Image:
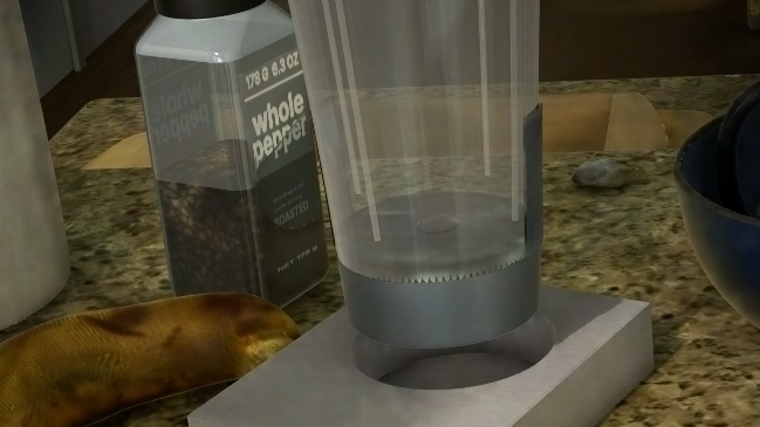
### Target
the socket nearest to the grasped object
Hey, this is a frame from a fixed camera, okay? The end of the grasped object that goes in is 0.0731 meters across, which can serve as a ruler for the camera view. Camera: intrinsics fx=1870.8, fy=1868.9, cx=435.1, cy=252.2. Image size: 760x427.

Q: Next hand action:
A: Move the grasped object 2 mm to the right and 4 mm further from the camera. Then slide it straight in.
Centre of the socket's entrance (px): [452, 341]
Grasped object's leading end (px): [444, 308]
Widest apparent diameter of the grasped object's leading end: 194 px
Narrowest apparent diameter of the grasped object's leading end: 78 px
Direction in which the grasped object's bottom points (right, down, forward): [0.09, 0.92, 0.38]
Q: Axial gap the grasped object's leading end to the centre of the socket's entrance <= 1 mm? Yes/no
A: No
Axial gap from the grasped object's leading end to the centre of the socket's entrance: 16 mm
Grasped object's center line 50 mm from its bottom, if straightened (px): [431, 180]
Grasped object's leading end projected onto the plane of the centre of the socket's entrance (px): [448, 347]
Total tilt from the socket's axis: 1°
